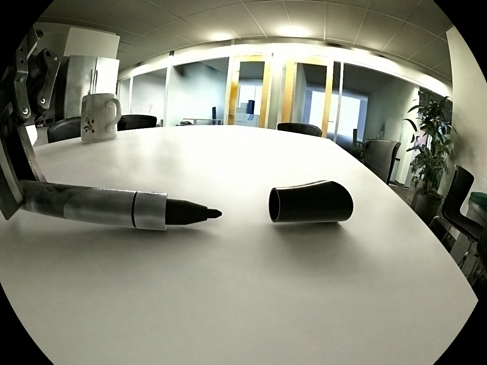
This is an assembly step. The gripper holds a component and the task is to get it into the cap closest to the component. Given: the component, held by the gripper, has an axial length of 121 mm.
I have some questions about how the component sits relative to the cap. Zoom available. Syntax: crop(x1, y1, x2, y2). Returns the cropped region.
crop(160, 140, 340, 320)
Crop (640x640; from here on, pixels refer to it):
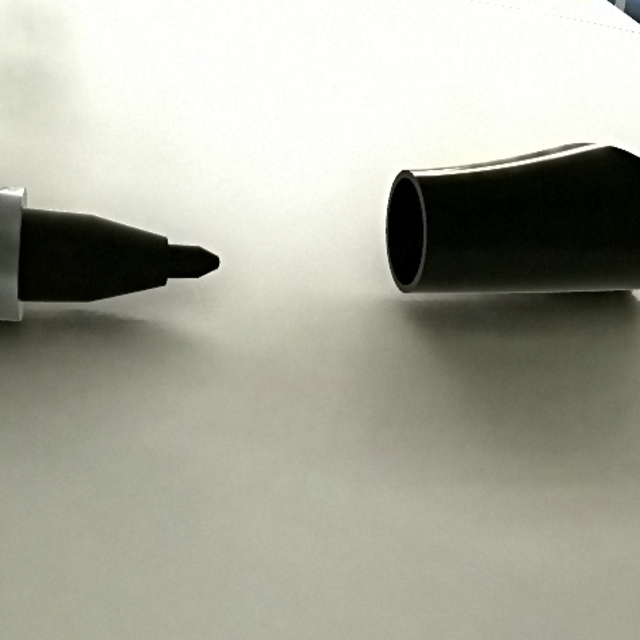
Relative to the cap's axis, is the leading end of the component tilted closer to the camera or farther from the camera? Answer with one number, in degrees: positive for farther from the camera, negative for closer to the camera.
11
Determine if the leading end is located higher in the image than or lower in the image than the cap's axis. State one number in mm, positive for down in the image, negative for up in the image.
3.6
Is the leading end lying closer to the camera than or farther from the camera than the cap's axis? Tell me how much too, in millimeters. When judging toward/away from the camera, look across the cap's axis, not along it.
farther, 1.9 mm
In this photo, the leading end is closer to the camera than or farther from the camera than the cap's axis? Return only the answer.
farther
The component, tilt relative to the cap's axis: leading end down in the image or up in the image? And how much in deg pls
down, 1°
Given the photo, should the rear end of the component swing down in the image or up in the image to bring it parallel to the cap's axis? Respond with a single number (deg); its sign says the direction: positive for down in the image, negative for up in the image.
1
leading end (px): [220, 262]
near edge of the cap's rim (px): [423, 229]
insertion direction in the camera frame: [0.99, 0.02, 0.16]
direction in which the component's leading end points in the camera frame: [0.94, 0.07, 0.34]
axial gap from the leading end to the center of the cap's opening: 22.9 mm
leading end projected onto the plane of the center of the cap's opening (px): [400, 260]
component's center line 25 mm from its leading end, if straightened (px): [19, 257]
